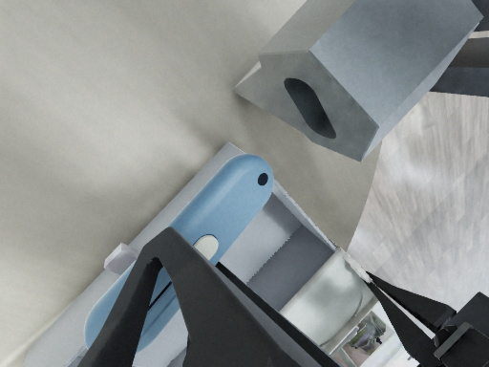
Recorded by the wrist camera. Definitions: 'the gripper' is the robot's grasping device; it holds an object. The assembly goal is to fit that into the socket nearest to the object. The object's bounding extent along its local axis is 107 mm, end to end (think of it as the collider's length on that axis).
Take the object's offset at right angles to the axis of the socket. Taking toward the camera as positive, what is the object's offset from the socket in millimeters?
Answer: -12 mm
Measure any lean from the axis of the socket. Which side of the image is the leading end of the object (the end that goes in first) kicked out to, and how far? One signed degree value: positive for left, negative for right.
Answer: 2°
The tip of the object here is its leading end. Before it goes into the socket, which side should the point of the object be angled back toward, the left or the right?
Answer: It should be angled back toward the right.
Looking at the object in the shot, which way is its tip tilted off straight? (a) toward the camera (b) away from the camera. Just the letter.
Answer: b
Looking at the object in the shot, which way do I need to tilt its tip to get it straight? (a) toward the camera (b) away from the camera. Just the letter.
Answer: a
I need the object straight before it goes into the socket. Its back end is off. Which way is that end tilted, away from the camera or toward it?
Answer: Toward the camera.
